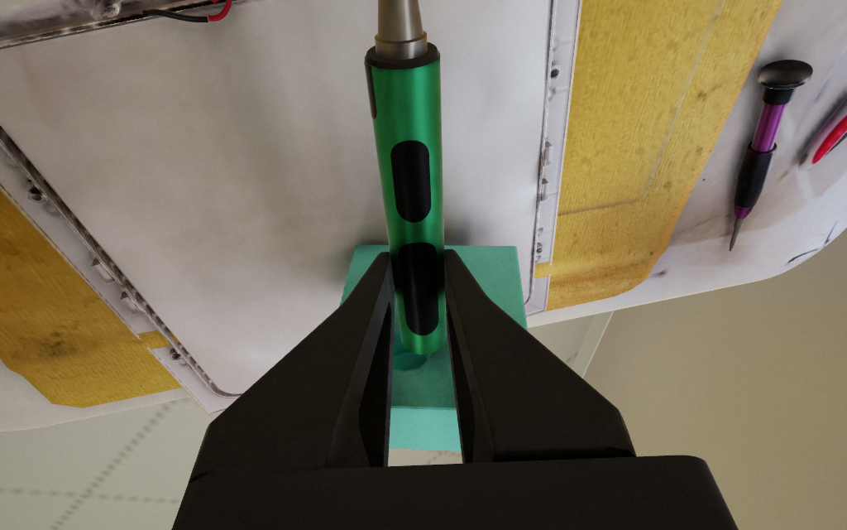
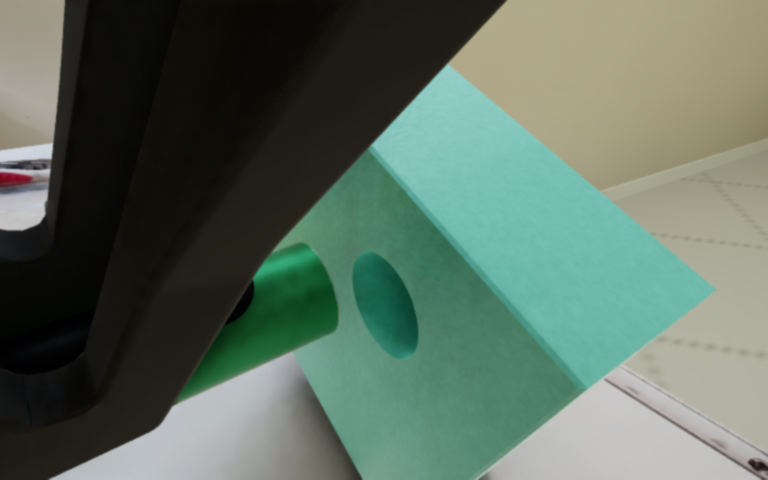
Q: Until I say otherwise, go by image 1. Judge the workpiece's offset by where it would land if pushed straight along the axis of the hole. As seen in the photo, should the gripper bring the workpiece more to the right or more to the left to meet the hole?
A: It should bring it more to the left.
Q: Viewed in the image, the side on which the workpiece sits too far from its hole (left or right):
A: Right
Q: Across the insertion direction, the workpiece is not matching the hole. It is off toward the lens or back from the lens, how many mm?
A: Toward the lens, 2.6 mm.
